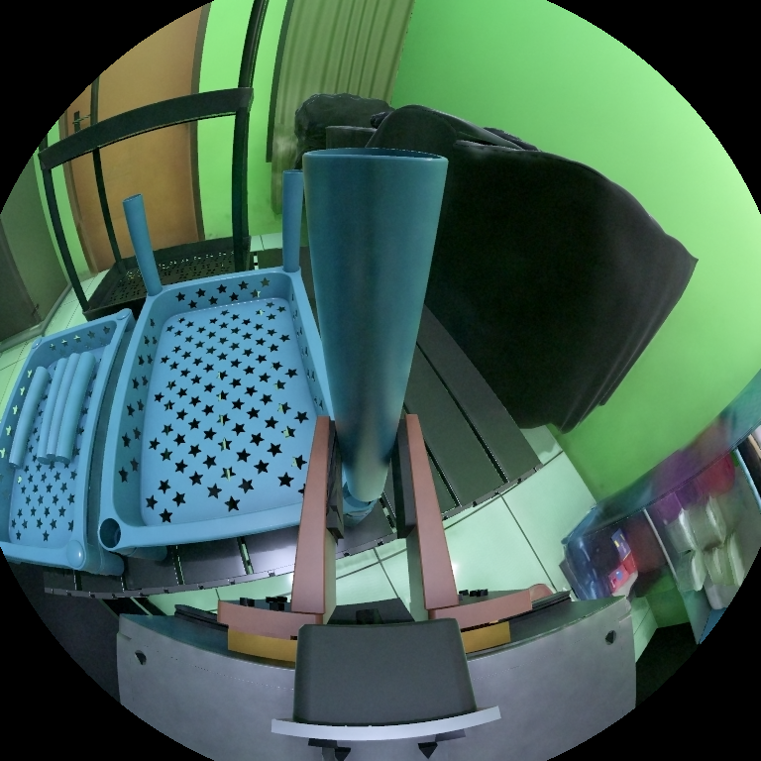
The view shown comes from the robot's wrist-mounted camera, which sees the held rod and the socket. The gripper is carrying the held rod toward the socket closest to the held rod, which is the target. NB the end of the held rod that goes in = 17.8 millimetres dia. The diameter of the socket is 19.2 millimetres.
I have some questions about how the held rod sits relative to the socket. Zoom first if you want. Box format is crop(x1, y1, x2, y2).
crop(300, 430, 430, 560)
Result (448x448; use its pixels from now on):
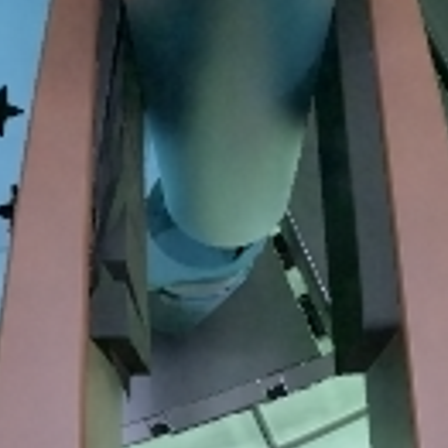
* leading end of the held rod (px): [226, 191]
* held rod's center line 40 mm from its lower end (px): [228, 65]
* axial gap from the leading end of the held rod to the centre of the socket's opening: 29 mm
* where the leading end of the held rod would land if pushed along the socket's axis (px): [204, 245]
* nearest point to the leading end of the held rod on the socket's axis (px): [224, 154]

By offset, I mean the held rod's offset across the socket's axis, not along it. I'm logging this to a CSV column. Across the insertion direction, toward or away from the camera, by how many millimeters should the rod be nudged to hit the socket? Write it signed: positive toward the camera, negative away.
-5

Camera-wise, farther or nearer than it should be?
Nearer

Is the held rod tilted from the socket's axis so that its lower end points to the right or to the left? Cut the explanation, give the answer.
right

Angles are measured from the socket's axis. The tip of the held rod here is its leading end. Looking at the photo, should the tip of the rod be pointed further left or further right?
It should be pointed further left.
